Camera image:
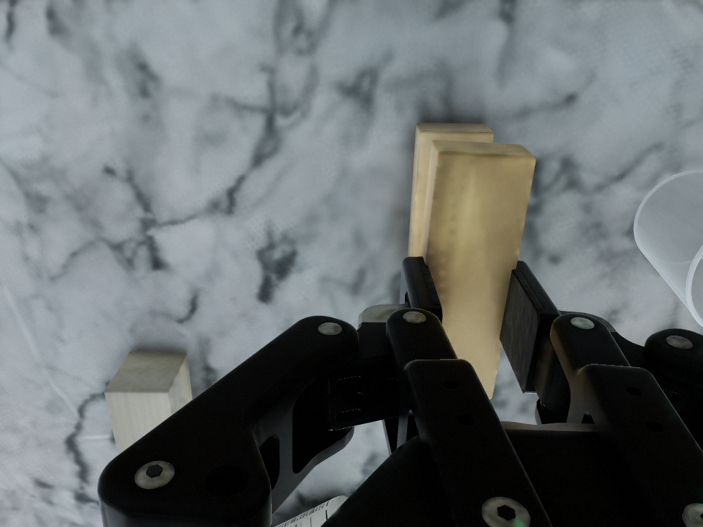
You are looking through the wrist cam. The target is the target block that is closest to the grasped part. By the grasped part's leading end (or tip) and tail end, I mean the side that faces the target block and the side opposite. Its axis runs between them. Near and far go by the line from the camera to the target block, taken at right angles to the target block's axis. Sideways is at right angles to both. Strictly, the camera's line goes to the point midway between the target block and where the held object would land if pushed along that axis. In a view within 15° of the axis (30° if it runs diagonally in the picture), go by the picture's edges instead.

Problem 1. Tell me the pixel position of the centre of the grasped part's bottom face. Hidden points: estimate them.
(459, 265)
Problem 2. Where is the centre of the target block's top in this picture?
(447, 235)
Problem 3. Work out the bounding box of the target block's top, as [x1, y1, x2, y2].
[406, 130, 495, 326]
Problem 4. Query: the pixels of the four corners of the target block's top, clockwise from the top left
(419, 130), (495, 132), (471, 326), (406, 324)
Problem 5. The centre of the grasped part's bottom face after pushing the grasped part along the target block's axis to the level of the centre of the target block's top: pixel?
(443, 221)
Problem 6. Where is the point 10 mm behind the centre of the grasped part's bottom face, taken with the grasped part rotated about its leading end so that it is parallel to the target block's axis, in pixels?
(464, 280)
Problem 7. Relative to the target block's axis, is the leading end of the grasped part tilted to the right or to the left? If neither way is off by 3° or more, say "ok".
ok
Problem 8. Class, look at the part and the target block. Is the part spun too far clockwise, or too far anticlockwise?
clockwise
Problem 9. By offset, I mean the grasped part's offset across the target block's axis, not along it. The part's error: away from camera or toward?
Toward the camera.
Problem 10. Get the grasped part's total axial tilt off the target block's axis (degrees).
1°
